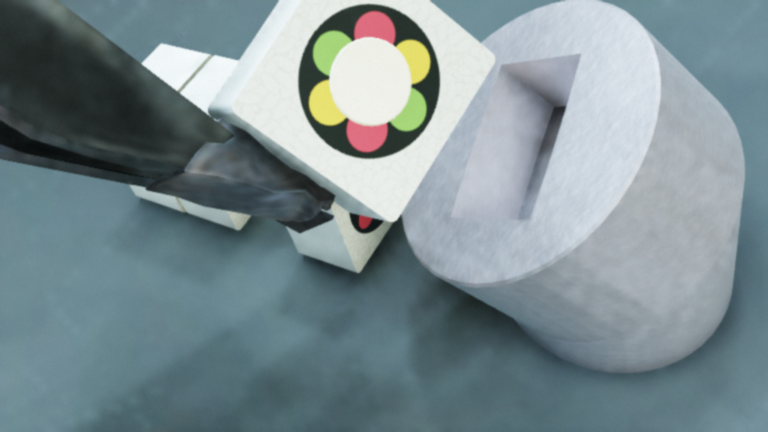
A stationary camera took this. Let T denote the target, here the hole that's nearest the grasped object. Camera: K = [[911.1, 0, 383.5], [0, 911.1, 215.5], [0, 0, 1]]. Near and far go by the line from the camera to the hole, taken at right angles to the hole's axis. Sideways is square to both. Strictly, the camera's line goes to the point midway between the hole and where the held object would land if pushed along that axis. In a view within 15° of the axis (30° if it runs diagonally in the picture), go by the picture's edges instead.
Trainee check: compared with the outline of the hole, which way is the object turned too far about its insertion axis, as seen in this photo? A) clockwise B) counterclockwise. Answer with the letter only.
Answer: A
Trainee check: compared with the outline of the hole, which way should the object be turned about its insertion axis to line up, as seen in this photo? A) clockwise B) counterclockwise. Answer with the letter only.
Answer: B
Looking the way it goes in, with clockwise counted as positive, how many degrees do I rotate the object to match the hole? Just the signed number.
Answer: -11
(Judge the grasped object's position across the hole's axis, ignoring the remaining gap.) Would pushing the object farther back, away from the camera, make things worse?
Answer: No
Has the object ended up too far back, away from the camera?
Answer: No
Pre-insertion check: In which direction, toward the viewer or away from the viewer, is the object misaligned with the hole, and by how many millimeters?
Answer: Toward the viewer, 17 mm
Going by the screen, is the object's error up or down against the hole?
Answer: The error is down on the screen.
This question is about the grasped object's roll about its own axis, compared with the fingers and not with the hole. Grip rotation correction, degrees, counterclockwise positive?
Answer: +11°
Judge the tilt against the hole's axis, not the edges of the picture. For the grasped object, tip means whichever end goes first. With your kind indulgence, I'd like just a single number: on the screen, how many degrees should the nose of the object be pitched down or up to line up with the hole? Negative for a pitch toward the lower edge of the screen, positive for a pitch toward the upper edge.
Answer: +2°
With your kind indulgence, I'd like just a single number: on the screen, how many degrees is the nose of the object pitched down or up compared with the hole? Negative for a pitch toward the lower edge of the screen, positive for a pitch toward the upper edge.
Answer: -2°
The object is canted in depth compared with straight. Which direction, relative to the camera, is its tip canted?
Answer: Toward the camera
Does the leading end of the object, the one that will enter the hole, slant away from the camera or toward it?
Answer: toward
